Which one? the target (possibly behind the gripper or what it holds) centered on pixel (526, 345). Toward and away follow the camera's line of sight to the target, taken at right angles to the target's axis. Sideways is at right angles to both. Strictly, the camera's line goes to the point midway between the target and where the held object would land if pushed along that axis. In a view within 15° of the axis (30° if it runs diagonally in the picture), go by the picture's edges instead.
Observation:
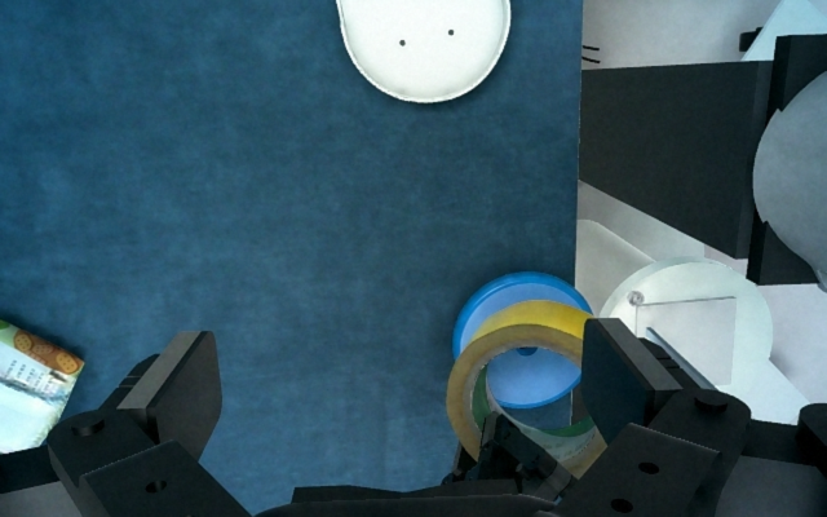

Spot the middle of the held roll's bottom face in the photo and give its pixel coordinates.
[543, 377]
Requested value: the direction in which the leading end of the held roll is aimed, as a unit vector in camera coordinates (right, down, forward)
[0.33, -0.21, 0.92]
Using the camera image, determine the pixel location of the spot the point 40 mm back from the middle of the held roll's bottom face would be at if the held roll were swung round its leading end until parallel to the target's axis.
[559, 407]
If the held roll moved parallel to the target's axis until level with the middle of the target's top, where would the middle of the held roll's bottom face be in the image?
[526, 345]
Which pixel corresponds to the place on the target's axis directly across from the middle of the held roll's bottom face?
[543, 376]
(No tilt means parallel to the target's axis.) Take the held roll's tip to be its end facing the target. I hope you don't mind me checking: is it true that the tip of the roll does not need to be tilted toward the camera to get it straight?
No
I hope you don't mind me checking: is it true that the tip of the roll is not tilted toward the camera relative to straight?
Yes
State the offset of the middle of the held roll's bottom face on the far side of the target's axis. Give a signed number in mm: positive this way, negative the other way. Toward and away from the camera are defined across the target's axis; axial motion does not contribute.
0.2
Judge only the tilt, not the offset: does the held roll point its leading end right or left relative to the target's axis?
right
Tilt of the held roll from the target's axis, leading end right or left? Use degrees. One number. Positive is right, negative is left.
18
